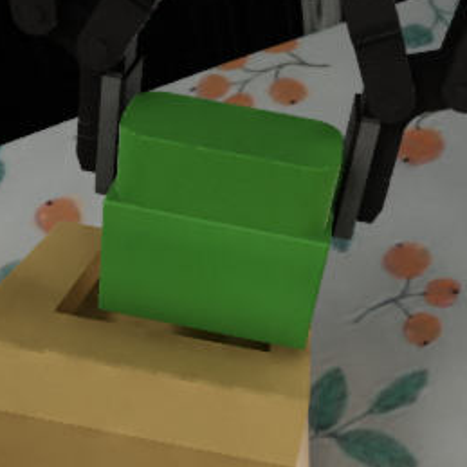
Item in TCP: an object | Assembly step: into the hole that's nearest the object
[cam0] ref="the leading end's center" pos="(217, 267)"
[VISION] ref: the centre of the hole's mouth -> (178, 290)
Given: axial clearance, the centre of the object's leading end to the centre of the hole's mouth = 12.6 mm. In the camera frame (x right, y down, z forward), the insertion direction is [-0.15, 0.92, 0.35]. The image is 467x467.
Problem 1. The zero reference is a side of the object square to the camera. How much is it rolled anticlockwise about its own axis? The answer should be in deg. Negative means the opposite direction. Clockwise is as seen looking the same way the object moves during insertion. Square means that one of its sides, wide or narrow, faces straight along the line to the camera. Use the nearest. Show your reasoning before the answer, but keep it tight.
Across its leading end, its midline runs from (123, 249) to (312, 286)
Square to the camera, that would run from (122, 253) to (312, 282)
So it's rolled about 4° clockwise
=> -4

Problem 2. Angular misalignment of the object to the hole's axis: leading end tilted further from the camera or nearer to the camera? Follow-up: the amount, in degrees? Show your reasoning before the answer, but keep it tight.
If it were straight, the object would be seen about 69° from end-on
It's seen about 53° from end-on
Its tail end leans 69 - 53 = 16° nearer to the camera, so its leading end points further from the camera
=> further, 16 degrees

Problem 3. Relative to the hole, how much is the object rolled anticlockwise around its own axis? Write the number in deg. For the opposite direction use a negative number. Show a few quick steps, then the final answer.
Across its leading end, its midline runs from (123, 249) to (312, 286)
Matched to the hole, that would run from (123, 249) to (312, 285)
So it's rolled about 1° clockwise
=> -1

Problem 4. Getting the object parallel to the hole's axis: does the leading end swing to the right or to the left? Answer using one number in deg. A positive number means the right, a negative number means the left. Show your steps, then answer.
Leading end at (217, 267)
50 mm back along its center line: (238, 130)
If it were straight, that would be at (242, 115)
The difference has a component of 2.6 px to the left
At about 3.39 px/mm, that's 2.6 / 3.39 = 0.8 mm
Its tail end leans asin(0.8 / 50) = 1° that way, so its leading end points to the right
=> -1

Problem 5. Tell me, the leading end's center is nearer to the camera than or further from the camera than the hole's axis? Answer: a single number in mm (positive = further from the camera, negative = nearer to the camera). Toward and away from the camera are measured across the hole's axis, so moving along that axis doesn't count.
-5.8

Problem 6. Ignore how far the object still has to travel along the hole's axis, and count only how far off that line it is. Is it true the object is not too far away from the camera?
Yes

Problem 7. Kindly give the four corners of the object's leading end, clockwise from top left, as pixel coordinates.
(145, 198), (318, 232), (304, 351), (97, 309)

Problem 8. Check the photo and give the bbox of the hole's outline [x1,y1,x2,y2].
[53, 241, 280, 352]

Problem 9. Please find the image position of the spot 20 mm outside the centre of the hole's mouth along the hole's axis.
(186, 234)

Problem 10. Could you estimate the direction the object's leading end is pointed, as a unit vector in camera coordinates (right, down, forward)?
[-0.12, 0.79, 0.60]

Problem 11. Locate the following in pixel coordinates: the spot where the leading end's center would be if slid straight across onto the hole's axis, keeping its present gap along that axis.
(183, 256)
